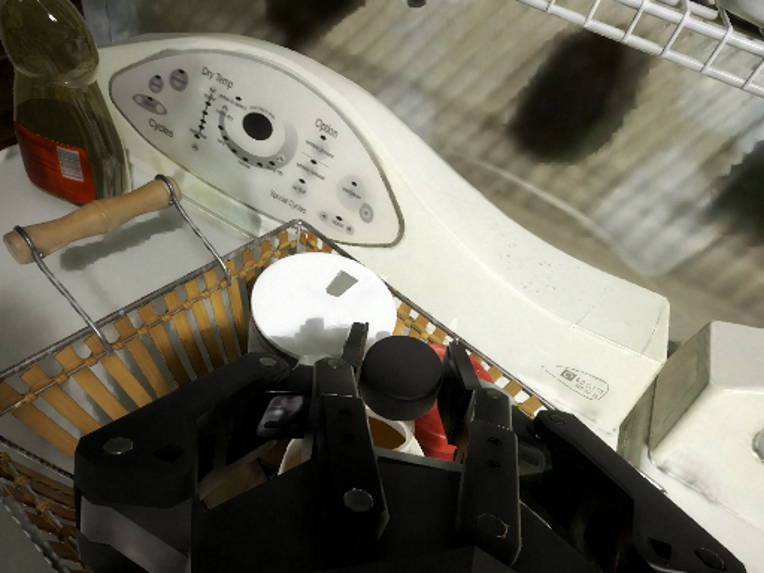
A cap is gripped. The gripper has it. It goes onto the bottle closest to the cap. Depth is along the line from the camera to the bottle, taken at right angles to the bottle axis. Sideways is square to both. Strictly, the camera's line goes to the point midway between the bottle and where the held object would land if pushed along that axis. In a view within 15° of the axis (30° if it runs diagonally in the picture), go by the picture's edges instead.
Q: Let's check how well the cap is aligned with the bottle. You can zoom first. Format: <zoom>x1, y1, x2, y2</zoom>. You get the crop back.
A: <zoom>300, 300, 490, 490</zoom>
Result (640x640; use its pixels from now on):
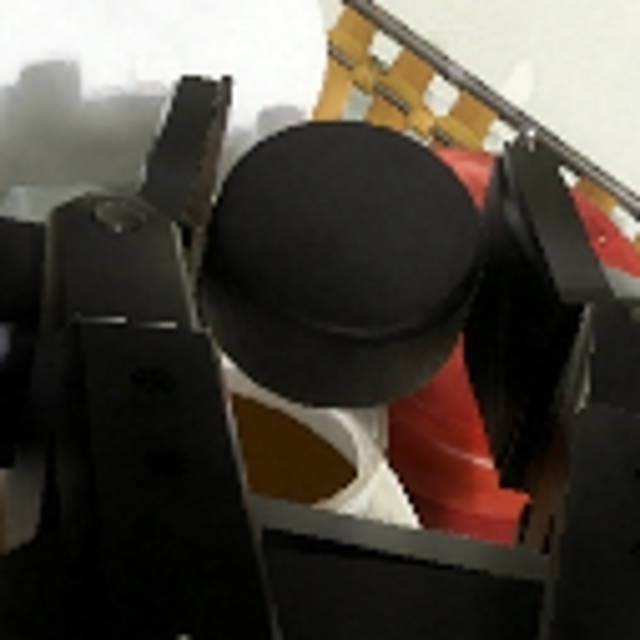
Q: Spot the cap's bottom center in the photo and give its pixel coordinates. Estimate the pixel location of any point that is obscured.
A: (332, 292)
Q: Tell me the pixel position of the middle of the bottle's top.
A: (278, 409)
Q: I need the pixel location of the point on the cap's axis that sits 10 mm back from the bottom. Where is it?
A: (348, 239)
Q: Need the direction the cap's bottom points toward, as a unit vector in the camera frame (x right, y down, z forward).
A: [-0.15, 0.71, 0.69]
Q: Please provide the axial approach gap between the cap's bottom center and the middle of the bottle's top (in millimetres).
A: 14.9
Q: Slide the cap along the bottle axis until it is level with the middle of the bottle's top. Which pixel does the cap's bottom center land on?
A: (297, 361)
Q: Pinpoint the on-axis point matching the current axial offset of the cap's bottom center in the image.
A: (312, 340)
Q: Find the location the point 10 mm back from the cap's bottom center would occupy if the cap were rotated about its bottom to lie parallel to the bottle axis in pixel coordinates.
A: (357, 242)
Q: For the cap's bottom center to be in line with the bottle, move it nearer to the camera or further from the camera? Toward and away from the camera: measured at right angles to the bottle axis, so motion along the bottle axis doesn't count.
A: nearer
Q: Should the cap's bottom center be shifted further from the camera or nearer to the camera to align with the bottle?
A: nearer
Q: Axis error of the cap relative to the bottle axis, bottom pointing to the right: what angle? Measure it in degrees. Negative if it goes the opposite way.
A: 6
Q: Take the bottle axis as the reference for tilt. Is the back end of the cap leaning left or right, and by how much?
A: Left, 6°
